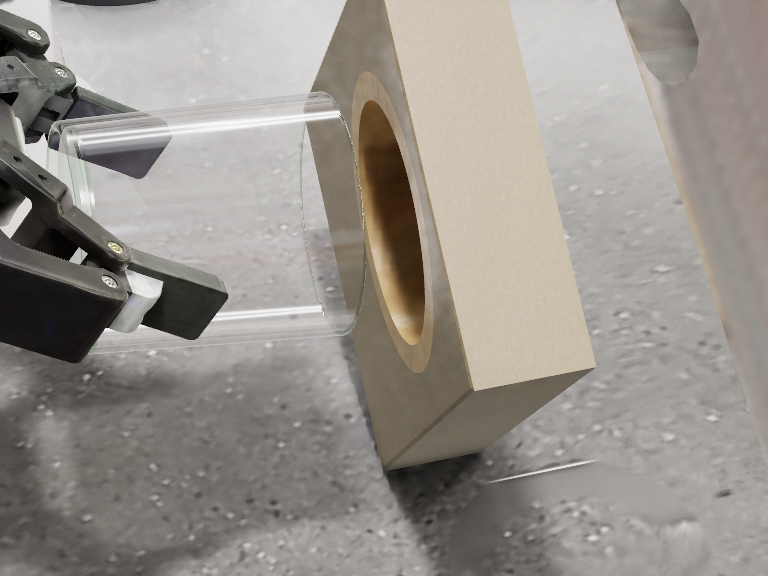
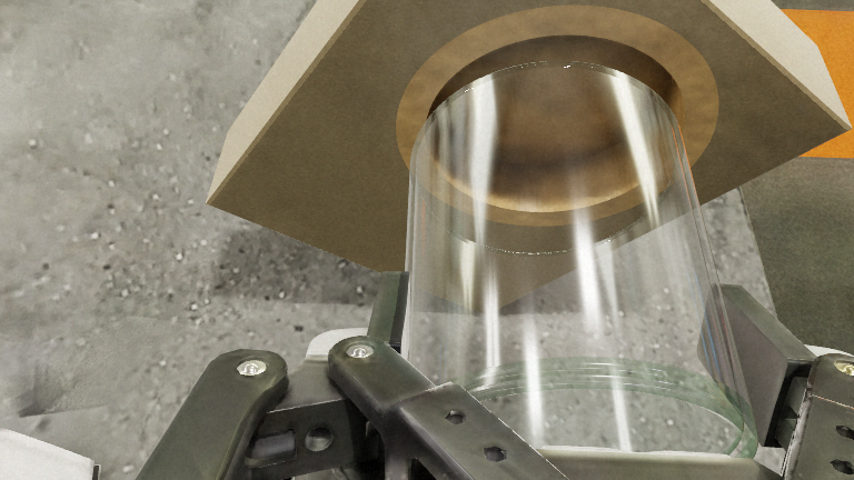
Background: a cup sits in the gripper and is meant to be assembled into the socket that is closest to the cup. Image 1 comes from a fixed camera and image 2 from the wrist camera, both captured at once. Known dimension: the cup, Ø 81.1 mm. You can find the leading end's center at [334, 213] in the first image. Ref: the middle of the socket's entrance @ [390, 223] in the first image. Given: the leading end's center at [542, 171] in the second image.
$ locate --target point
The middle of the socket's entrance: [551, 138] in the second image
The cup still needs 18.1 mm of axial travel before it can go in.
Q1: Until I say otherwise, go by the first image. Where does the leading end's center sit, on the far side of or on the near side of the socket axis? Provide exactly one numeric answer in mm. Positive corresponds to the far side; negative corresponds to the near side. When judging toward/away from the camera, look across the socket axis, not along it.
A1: 0.2

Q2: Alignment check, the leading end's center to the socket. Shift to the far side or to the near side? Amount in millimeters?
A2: near side, 0.2 mm

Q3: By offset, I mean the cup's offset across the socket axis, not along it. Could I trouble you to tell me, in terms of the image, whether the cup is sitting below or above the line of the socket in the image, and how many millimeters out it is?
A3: Above, 6.4 mm

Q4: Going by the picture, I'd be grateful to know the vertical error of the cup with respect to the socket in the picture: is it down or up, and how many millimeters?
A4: Up, 6.4 mm

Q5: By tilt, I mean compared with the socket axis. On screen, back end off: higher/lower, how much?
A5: Higher, 4°
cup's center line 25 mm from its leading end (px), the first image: [261, 220]
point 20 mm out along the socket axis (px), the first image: [332, 233]
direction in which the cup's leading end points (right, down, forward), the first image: [0.96, -0.10, 0.27]
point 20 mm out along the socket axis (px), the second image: [554, 186]
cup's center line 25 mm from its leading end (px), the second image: [548, 233]
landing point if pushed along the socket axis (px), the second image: [539, 127]
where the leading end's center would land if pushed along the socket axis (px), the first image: [386, 204]
